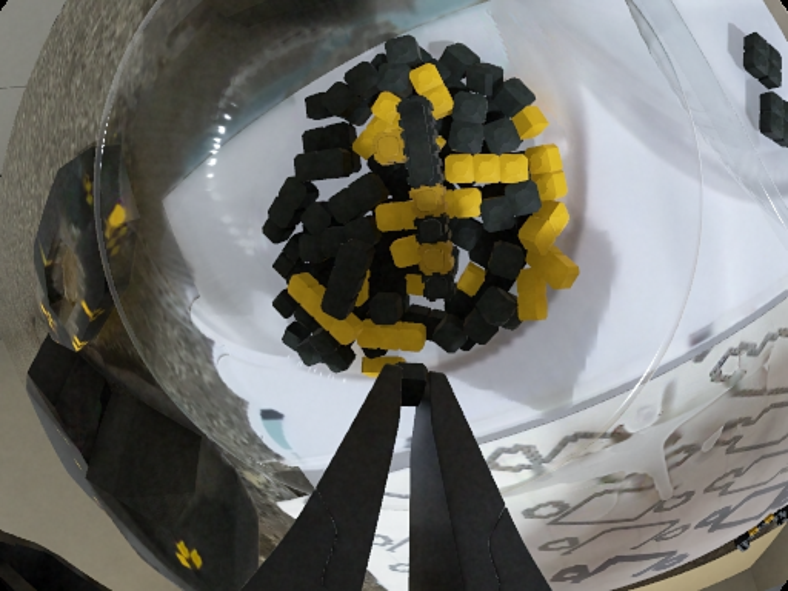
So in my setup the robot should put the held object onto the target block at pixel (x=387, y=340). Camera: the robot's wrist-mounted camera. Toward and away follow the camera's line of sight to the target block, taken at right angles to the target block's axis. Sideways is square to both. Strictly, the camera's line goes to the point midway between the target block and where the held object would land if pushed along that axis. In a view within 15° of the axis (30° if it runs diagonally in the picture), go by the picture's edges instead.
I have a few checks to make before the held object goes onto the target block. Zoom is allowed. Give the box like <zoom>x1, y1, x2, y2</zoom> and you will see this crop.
<zoom>320, 260, 580, 520</zoom>
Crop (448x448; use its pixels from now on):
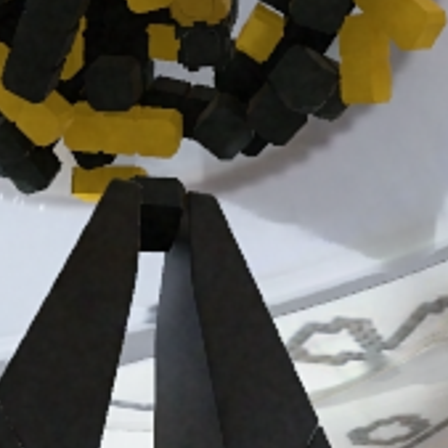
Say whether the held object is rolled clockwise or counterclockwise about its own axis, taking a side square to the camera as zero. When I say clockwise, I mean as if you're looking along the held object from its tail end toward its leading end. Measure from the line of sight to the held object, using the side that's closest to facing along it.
clockwise
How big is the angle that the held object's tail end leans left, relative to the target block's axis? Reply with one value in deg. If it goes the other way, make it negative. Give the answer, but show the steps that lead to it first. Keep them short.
Leading end at [152, 200]
10 mm back along its center line: [155, 247]
If it were straight, that would be at [135, 241]
The difference has a component of 19.8 px right
At about 7.7 px/mm, that's 19.8 / 7.7 = 2.6 mm
Its tail end leans asin(2.6 / 10) = 15° that way, so its leading end points left
So: -15
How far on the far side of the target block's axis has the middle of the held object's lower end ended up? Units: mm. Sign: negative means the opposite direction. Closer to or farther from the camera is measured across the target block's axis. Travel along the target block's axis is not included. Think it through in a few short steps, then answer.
Leading end at [152, 200], target block at [116, 138]
Gap along the axis ≈ 19.0 mm
Pushed straight on, it lands at [177, 140]
Its miss has a component of 26.3 px closer to the camera
Scale that way ≈ 4.94 px/mm
Offset = 26.3 / 4.94 = 5.3 mm
So: -5.3
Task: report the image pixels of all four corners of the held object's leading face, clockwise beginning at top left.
[125, 174], [186, 178], [178, 224], [121, 220]
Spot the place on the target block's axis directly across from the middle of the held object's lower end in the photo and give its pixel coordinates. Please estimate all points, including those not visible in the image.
[81, 196]
